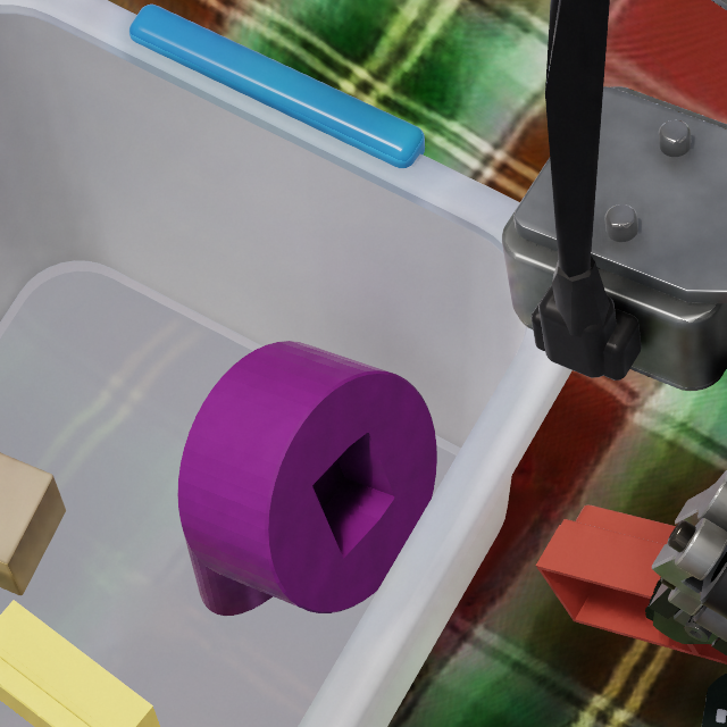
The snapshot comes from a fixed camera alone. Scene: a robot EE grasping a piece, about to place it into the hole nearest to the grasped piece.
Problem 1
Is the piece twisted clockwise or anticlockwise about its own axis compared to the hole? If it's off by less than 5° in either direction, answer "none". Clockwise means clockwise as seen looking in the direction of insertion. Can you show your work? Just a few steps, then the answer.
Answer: Across its leading end, its midline runs from [554, 593] to [593, 526]
Matched to the hole, that would run from [552, 588] to [596, 531]
So it's rolled about 11° anticlockwise
So: Anticlockwise
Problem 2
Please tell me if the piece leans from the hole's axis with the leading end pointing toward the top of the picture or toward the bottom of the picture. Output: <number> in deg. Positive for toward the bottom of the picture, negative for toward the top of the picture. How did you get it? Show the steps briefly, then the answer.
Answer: Leading end at [574, 560]
20 mm back along its center line: [647, 579]
If it were straight, that would be at [645, 586]
The difference has a component of 7.2 px toward the top of the picture
At about 4.55 px/mm, that's 7.2 / 4.55 = 1.6 mm
Its rear end leans asin(1.6 / 20) = 5° that way, so its leading end points toward the bottom of the picture
So: +5
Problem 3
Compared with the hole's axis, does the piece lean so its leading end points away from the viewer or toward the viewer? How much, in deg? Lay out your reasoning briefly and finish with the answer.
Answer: Leading end at [574, 560]
20 mm back along its center line: [647, 579]
If it were straight, that would be at [645, 586]
The difference has a component of 0.2 px away from the viewer
At about 2.47 px/mm, that's 0.2 / 2.47 = 0.1 mm
Its rear end leans asin(0.1 / 20) = 0° that way
So: 0°
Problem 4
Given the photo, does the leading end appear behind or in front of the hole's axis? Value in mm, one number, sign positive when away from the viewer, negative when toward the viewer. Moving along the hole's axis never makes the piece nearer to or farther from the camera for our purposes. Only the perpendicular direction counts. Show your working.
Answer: Leading end at [574, 560], hole at [355, 493]
Gap along the axis ≈ 64.5 mm
Pushed straight in, it lands at [363, 481]
Its miss has a component of 3.4 px away from the viewer
Scale that way ≈ 2.62 px/mm
Offset = 3.4 / 2.62 = 1.3 mm
So: +1.3
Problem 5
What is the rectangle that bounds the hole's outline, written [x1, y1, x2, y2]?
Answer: [312, 427, 396, 558]
